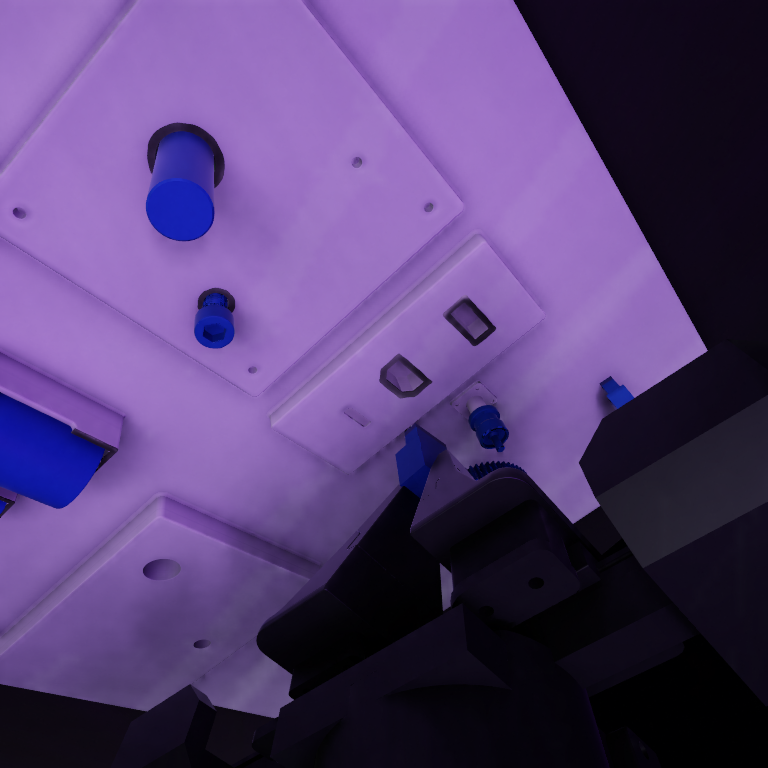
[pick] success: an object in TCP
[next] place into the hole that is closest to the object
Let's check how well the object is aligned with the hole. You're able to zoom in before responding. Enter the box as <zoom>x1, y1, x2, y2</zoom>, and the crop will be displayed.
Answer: <zoom>320, 350, 490, 520</zoom>
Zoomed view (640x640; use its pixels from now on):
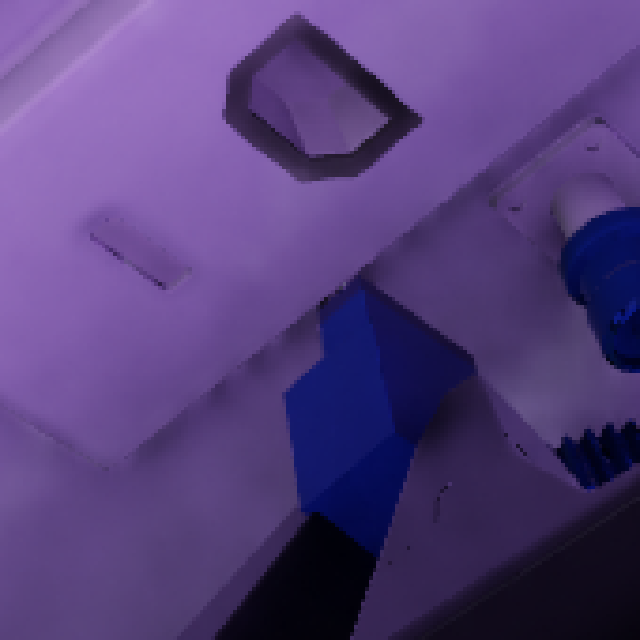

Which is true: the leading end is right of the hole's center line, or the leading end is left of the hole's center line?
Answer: left

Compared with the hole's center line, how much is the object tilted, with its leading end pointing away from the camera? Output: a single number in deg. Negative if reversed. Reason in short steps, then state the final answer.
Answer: Leading end at (389, 340)
10 mm back along its center line: (403, 405)
If it were straight, that would be at (419, 409)
The difference has a component of 8.5 px towards the camera
At about 6.85 px/mm, that's 8.5 / 6.85 = 1.2 mm
Its rear end leans asin(1.2 / 10) = 7° that way, so its leading end points away from the camera
Answer: +7

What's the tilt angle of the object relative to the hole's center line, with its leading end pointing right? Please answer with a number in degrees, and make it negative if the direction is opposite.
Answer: +7
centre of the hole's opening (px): (312, 109)
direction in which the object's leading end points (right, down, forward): [-0.08, -0.56, 0.83]
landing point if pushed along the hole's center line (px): (299, 125)
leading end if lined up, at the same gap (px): (405, 323)
